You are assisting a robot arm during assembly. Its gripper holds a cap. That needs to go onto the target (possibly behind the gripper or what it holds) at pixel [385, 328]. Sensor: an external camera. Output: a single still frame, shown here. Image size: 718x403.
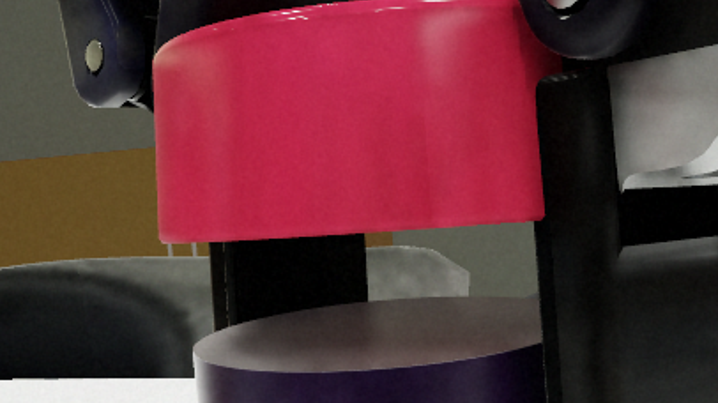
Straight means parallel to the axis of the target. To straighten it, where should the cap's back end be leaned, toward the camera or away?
It should be leaned toward the camera.
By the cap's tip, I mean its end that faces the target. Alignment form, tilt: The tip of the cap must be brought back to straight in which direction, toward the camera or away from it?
The tip must be brought back 4.1° away from the camera.
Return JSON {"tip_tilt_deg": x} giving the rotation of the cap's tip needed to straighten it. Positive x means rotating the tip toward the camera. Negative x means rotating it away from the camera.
{"tip_tilt_deg": -4.1}
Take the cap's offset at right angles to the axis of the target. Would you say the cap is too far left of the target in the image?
No
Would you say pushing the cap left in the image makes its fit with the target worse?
No
